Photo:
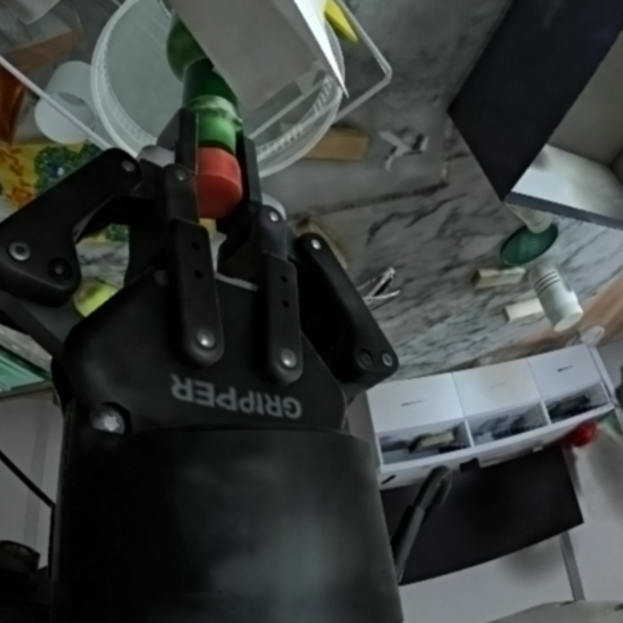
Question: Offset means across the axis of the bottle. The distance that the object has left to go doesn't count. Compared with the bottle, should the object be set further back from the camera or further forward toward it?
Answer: Further forward
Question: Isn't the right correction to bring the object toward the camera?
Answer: Yes
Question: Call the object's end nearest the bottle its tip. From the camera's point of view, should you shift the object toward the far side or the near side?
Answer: The near side
